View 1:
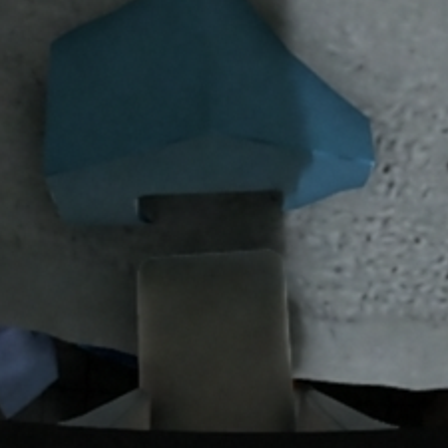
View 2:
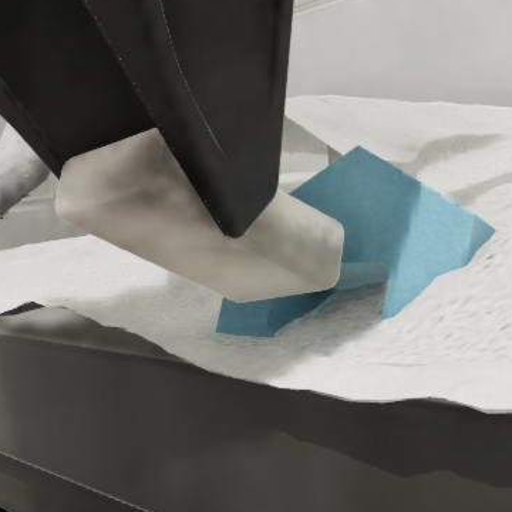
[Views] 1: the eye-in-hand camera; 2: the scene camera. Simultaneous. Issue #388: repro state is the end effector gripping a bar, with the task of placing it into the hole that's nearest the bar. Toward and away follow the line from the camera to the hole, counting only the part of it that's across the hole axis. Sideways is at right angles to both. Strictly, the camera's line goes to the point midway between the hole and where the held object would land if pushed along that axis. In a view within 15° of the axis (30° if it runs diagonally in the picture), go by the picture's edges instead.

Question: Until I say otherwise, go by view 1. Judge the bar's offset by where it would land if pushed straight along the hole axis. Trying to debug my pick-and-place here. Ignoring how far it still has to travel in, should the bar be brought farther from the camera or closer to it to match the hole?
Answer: Farther
